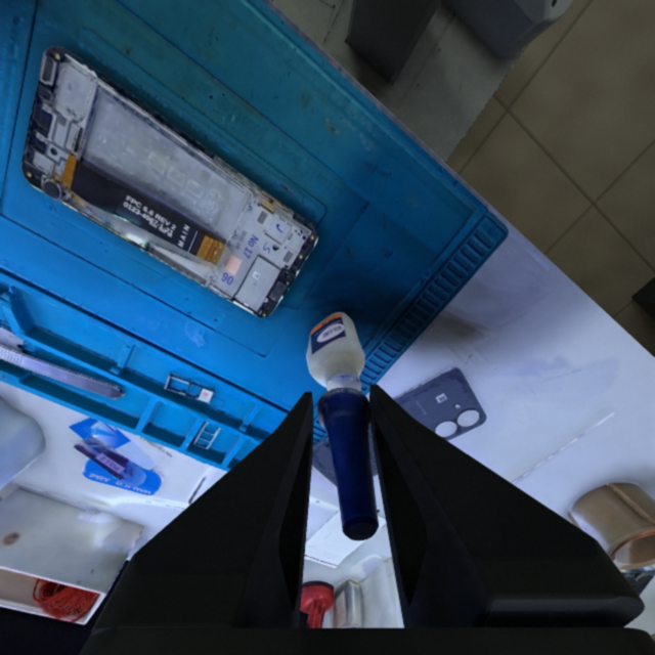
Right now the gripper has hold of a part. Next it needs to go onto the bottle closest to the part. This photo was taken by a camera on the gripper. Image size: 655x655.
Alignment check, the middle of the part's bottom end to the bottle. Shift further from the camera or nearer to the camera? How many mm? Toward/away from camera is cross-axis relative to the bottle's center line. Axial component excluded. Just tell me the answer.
Further, 5 mm

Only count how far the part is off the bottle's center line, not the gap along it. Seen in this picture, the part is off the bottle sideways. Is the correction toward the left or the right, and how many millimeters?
Toward the right, 2 mm

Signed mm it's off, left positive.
2 mm

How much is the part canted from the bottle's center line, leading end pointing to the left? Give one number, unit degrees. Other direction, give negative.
1
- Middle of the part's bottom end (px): (343, 406)
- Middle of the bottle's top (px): (343, 387)
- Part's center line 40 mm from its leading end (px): (357, 500)
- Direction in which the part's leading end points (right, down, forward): [-0.05, -0.40, 0.91]
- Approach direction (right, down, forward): [-0.03, -0.40, 0.92]
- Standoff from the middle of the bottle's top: 20 mm
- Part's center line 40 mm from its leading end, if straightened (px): (354, 499)
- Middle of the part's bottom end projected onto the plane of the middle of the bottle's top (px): (339, 380)
